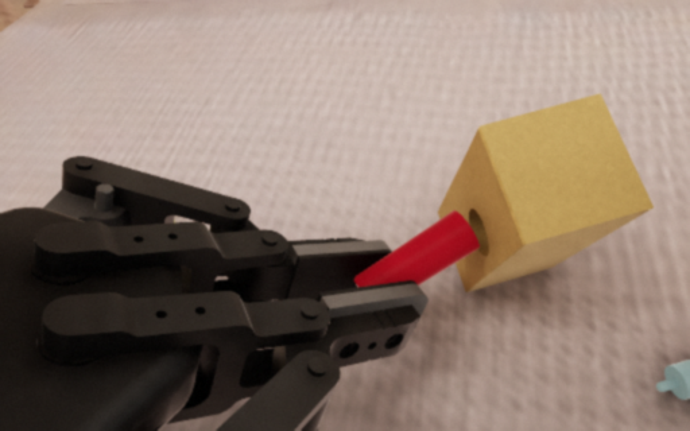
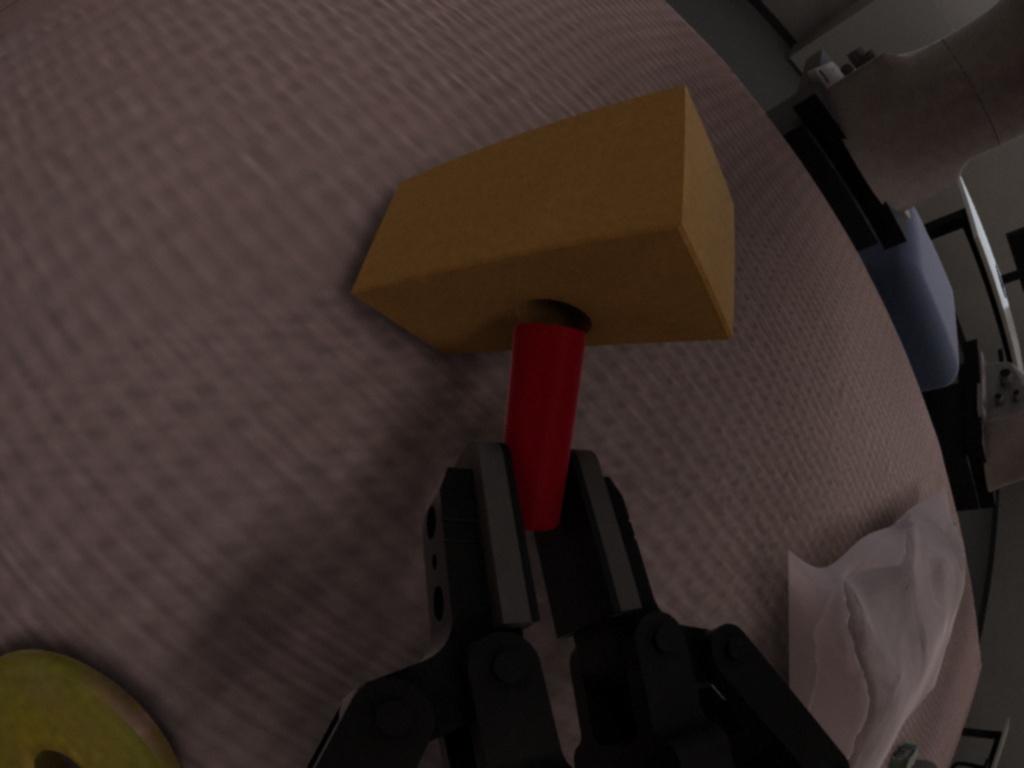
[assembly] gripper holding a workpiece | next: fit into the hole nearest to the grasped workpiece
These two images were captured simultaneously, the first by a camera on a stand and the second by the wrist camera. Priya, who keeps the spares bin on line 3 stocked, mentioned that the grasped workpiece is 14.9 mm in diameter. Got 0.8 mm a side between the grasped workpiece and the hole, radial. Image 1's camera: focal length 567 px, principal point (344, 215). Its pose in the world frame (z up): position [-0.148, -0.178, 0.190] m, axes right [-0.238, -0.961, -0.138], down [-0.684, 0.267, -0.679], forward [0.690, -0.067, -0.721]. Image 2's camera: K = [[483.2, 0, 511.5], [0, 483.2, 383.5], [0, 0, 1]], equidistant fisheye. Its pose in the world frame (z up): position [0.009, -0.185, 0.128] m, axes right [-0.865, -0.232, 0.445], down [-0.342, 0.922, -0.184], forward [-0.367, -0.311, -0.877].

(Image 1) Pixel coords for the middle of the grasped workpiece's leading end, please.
(465, 229)
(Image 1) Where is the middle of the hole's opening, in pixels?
(478, 232)
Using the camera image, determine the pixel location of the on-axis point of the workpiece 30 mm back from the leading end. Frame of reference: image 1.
(390, 278)
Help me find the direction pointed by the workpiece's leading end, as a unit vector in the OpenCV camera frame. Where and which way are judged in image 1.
[0.84, -0.53, 0.08]
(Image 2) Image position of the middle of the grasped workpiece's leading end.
(550, 330)
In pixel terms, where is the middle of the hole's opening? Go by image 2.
(553, 319)
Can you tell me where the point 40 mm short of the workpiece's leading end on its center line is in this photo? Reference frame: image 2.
(527, 522)
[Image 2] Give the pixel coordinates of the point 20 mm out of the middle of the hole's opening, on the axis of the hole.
(533, 406)
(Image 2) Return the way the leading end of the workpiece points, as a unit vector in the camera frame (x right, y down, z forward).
[0.12, -0.99, 0.05]
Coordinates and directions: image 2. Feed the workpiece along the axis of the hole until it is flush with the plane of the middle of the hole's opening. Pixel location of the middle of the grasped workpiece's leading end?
(554, 314)
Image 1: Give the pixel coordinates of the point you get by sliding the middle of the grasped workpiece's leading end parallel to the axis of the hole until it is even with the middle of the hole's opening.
(477, 226)
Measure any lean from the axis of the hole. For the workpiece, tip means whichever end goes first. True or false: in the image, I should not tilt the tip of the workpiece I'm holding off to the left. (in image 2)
True
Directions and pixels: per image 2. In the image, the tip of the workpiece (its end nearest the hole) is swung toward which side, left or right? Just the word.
left
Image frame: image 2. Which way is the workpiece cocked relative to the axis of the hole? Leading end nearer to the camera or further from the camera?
Nearer
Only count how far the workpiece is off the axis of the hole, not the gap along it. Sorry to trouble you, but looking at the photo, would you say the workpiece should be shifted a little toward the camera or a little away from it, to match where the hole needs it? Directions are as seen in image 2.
away
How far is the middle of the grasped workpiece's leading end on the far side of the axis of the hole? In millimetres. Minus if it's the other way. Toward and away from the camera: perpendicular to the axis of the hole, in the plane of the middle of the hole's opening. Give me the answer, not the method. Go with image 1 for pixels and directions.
-0.8
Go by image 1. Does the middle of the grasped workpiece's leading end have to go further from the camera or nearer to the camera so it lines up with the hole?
Further
